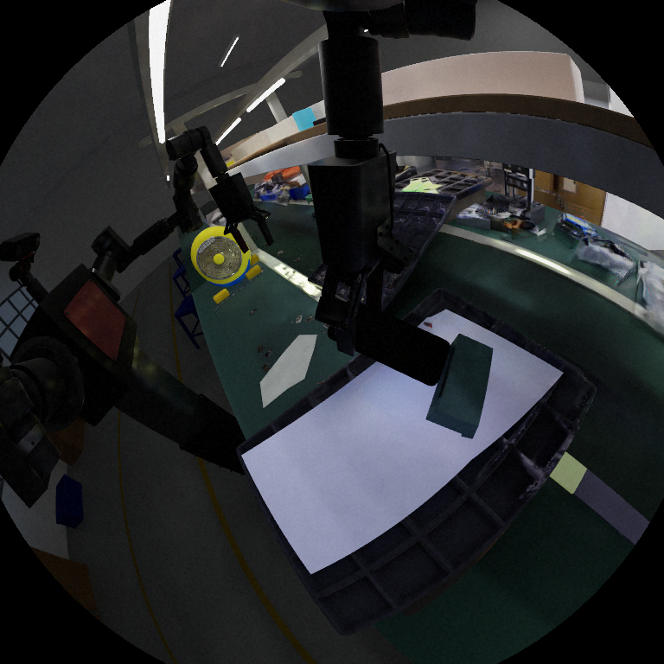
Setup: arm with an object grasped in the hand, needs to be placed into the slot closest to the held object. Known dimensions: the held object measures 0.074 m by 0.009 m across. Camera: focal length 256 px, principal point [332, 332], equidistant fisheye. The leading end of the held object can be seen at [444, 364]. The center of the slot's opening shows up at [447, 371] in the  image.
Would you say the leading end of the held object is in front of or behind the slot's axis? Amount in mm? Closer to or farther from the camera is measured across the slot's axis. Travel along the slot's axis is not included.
Hard to tell from this view: somewhere between 4 mm behind and 28 mm behind. A closer look or another angle would help.
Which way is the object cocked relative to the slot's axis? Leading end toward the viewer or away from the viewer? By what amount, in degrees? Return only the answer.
Toward, 4 degrees
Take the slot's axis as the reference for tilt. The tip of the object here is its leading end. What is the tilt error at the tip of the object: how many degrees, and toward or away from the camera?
4° toward the camera
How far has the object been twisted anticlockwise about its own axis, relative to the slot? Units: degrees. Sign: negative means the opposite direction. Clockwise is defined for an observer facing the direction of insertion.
7
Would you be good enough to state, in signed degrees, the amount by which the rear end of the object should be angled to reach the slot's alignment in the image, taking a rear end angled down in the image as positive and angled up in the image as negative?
+2°
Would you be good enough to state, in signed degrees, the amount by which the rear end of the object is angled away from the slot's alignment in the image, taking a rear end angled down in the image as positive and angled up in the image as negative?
-2°
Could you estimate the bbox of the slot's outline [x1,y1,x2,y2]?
[437, 345, 454, 399]
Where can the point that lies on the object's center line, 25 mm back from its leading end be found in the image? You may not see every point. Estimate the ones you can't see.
[427, 356]
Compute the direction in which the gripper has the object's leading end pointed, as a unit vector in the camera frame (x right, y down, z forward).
[0.86, 0.40, -0.32]
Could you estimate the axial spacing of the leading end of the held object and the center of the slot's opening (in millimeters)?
4 mm
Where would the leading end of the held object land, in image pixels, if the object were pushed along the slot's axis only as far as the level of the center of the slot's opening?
[447, 365]
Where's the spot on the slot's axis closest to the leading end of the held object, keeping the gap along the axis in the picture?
[444, 369]
